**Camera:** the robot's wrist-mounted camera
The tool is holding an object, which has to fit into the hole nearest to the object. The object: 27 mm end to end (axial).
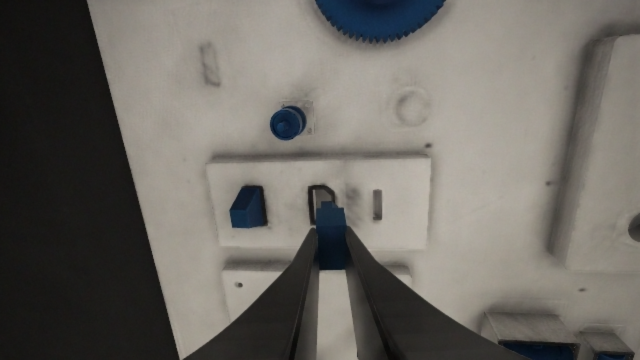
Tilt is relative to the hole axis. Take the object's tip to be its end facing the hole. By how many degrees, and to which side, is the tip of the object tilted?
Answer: 8° to the left
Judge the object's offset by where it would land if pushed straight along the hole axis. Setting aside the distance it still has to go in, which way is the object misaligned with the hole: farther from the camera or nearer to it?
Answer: Nearer
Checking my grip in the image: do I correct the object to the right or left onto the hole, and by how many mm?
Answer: Left, 5 mm
